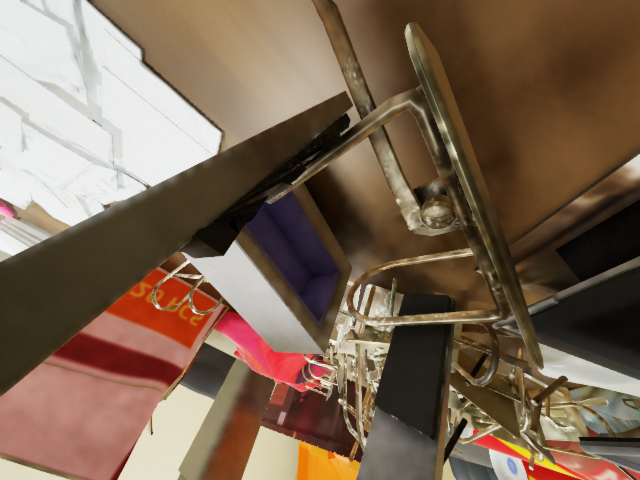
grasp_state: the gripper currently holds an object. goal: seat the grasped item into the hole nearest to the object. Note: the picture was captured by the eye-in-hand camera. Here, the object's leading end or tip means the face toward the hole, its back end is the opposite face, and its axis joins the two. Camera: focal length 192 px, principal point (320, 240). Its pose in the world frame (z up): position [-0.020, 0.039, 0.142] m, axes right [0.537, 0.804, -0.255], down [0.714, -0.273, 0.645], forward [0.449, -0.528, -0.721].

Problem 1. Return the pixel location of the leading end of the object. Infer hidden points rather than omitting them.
(318, 246)
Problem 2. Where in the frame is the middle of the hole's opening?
(302, 251)
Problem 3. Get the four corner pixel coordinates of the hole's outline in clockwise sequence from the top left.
(240, 217), (287, 186), (339, 271), (319, 322)
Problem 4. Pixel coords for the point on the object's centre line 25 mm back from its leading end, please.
(353, 235)
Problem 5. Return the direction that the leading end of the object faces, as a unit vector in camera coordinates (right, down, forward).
[-0.68, 0.24, 0.69]
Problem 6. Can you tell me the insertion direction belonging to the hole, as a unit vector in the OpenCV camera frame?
[-0.80, 0.27, 0.53]
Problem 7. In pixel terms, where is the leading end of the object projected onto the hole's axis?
(326, 243)
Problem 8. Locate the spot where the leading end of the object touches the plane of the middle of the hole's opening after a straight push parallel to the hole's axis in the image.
(292, 254)
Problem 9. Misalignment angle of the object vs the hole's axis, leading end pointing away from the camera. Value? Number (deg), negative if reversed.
12
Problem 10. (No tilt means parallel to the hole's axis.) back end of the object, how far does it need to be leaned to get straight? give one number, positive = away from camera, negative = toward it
+12°
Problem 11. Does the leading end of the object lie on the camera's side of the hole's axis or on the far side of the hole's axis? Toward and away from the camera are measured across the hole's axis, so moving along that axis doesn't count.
Camera's side
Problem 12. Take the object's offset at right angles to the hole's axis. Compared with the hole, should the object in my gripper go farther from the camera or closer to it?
It should go farther from the camera.
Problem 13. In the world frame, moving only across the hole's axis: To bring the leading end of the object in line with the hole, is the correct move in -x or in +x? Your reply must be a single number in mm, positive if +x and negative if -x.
5.5
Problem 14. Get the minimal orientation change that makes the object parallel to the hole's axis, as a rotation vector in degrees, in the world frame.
[-10, 0, -6]
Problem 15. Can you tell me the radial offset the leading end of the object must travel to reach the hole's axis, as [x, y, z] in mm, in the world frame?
[5.5, 0.0, -9.1]
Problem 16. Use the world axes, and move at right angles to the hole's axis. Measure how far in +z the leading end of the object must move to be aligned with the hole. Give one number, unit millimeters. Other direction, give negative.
-9.1
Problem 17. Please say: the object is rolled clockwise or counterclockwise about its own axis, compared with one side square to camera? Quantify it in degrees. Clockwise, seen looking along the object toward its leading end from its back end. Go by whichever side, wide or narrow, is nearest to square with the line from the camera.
25° counterclockwise
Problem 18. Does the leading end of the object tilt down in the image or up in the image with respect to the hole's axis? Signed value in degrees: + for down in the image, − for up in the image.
0
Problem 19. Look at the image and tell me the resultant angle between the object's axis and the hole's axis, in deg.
12
